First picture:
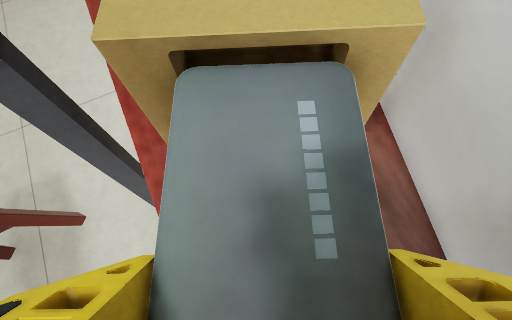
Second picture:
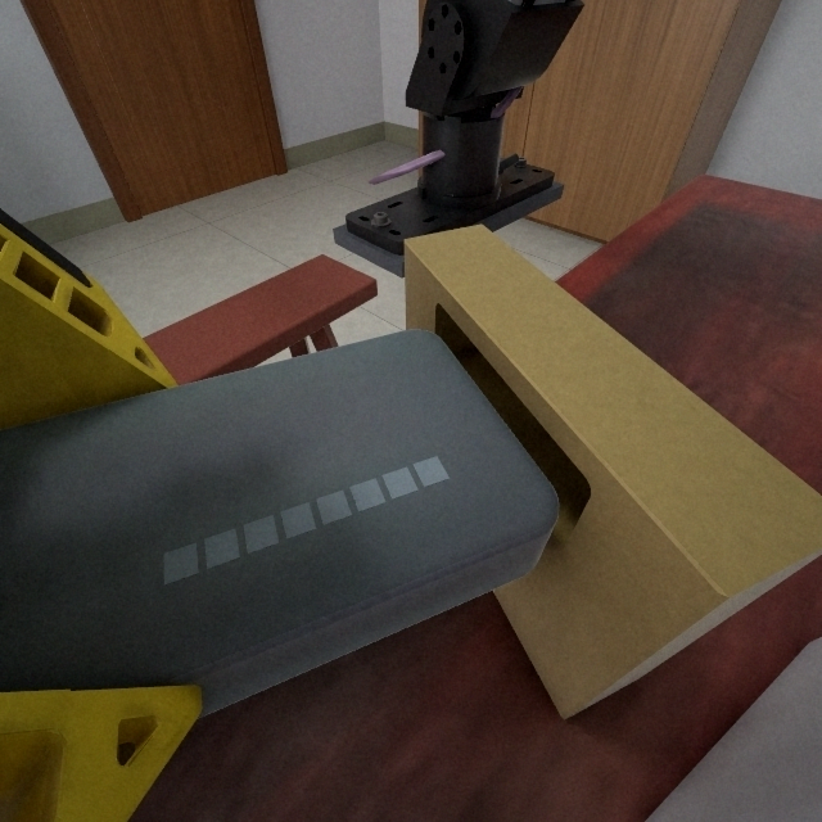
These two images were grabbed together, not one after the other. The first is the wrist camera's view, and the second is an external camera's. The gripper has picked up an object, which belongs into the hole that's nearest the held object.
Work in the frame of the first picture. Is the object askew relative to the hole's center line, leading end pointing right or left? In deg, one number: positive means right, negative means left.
0
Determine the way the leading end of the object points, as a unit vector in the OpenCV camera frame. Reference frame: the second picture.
[0.93, -0.28, 0.26]
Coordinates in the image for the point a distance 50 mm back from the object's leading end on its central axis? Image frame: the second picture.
[295, 489]
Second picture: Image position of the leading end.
[485, 428]
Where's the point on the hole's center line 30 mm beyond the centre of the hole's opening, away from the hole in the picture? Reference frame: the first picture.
[260, 131]
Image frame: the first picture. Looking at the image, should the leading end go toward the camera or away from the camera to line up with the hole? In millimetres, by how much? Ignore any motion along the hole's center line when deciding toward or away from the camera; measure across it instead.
Toward, 5 mm
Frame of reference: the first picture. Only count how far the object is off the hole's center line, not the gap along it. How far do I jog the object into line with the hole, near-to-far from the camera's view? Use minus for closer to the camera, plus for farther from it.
-5 mm
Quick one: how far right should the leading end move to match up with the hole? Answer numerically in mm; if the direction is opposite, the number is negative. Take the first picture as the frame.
-2
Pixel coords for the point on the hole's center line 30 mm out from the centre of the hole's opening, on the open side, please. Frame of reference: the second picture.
[383, 443]
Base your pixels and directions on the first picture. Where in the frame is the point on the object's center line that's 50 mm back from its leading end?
[267, 191]
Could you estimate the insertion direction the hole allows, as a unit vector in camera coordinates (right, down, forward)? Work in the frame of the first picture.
[-0.02, -0.92, 0.40]
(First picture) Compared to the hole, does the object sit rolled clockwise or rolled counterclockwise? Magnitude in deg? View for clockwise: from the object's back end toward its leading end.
0°
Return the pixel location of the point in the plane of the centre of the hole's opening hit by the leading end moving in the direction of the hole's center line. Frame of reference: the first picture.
[263, 75]
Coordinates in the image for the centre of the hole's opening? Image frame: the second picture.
[491, 408]
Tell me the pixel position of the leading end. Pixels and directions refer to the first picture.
[263, 80]
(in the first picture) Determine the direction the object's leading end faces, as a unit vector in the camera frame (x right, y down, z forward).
[-0.02, -0.91, 0.40]
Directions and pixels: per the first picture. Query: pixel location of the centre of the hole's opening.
[258, 68]
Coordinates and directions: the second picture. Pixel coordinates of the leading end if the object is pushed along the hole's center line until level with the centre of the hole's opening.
[493, 425]
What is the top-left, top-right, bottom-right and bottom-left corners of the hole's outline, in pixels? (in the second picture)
[435, 299], [594, 488], [563, 548], [433, 362]
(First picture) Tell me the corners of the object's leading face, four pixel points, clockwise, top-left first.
[185, 64], [342, 58], [330, 93], [197, 98]
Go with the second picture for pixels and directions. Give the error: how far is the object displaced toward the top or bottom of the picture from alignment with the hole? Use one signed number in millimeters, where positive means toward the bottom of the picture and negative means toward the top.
+4 mm
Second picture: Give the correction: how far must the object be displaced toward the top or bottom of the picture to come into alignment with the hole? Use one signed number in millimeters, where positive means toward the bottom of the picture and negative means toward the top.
-4 mm
